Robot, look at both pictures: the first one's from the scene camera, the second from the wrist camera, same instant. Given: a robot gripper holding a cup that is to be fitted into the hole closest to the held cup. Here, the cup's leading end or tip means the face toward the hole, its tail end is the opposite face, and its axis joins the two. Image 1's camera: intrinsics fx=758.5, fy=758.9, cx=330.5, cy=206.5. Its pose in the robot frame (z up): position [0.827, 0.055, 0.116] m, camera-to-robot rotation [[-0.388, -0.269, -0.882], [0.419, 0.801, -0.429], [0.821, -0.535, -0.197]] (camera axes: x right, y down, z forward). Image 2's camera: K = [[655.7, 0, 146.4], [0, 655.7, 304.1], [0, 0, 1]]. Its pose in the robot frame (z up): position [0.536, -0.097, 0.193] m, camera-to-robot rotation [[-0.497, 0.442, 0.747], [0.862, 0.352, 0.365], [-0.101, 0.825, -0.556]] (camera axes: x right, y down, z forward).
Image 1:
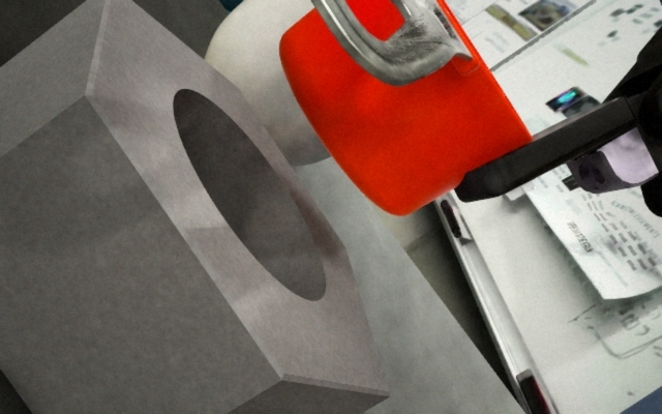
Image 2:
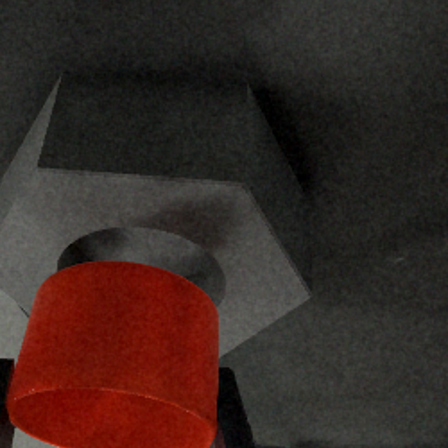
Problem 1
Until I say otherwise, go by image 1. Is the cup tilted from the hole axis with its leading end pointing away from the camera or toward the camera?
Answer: away
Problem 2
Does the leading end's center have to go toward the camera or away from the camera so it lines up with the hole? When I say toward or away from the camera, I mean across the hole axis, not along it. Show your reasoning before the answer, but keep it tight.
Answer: Image 1: leading end at (340, 129), hole at (254, 193)
Image 2: leading end at (127, 306), hole at (141, 283)
Let g be the gap along the axis, d the offset away from image 1's camera, and s the offset downward in image 1
s ≈ -1.2 mm
In image 1 it looks 24.9 mm out along the axis: 0.96 g + 0.27 d = 24.9
In image 2 it looks 7.0 mm out along the axis: 0.81 g - 0.58 d - 0.05 s = 7.0
Solving: g = 21.0 mm, d = 17.4 mm
Answer: toward
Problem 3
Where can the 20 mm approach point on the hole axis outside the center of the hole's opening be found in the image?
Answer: (330, 142)
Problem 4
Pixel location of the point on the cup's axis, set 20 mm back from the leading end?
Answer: (411, 80)
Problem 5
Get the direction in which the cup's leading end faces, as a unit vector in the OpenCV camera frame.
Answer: [-0.81, 0.53, 0.27]
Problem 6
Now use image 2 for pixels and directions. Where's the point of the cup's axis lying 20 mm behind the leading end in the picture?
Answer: (118, 372)
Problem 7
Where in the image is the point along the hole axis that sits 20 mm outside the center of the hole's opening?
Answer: (133, 336)
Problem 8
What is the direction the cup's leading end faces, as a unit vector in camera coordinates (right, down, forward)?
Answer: [0.11, -0.87, 0.49]
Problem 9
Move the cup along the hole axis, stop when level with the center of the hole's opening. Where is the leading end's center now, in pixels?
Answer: (136, 248)
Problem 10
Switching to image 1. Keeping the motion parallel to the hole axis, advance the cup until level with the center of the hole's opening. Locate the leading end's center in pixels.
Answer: (268, 177)
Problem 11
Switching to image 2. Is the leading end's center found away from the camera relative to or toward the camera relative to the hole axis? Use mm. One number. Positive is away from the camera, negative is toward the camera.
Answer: -17.3
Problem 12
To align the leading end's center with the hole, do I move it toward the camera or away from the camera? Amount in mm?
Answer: 17.3 mm away
